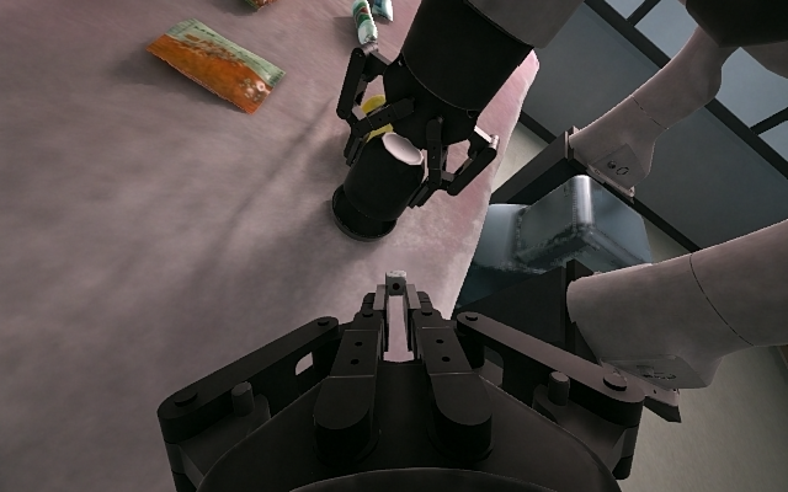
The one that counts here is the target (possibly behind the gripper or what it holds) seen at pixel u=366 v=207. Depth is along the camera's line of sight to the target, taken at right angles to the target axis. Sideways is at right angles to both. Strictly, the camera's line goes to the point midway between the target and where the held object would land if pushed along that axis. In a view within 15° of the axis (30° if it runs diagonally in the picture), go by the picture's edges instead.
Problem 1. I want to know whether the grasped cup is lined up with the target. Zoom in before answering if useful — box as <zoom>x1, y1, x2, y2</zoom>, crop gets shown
<zoom>310, 130, 450, 270</zoom>
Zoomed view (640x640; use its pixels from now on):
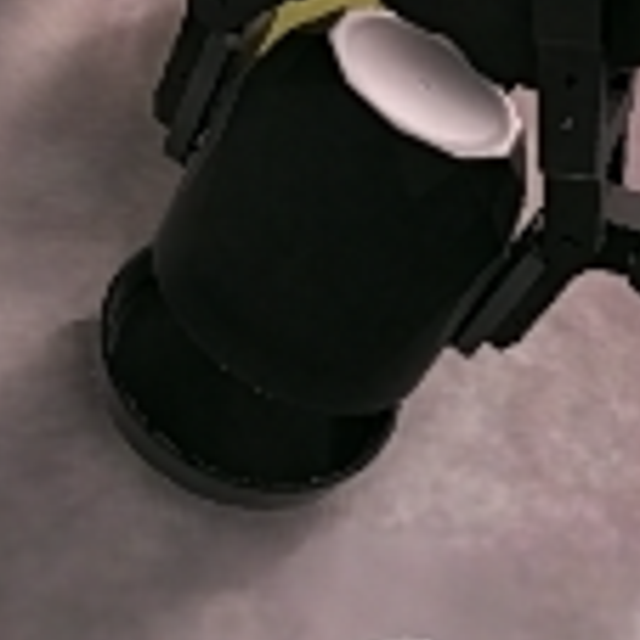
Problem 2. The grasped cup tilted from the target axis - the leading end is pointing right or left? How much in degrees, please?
1.0° left
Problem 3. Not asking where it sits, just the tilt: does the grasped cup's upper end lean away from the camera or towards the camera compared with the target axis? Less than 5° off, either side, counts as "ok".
away
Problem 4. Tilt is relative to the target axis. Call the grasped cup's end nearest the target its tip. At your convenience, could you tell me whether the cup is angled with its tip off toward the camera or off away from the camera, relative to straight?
Toward
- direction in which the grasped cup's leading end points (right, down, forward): [-0.46, 0.54, 0.71]
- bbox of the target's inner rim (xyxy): [109, 232, 393, 481]
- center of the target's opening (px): (258, 353)
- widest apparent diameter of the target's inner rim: 301 px
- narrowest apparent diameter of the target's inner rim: 230 px
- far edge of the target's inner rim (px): (312, 259)
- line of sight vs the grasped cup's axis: 51.4°
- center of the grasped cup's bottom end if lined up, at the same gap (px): (285, 304)
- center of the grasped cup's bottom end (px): (297, 295)
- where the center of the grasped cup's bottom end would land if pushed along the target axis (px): (269, 343)
